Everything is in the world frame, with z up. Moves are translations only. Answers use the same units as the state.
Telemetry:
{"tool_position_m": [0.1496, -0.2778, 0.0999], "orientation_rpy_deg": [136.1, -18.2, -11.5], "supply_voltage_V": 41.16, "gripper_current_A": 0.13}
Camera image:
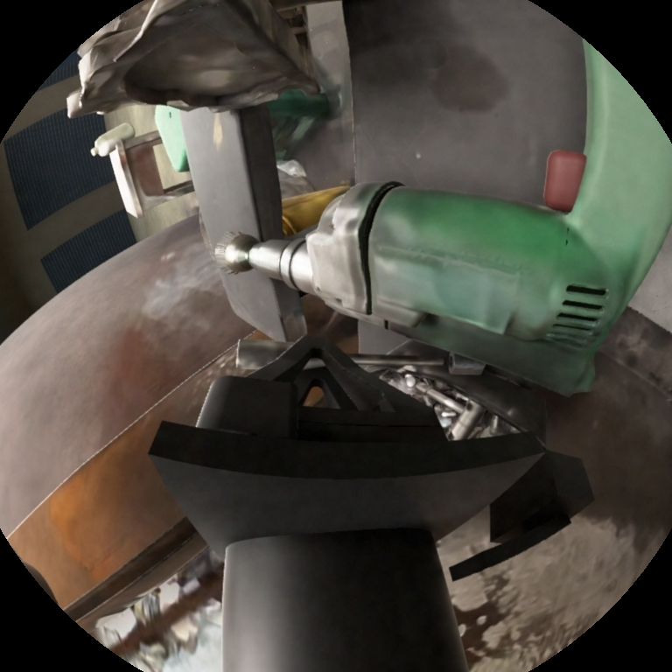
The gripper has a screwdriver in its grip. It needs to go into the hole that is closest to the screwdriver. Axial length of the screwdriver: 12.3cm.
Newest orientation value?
[136.1, -18.2, -11.5]
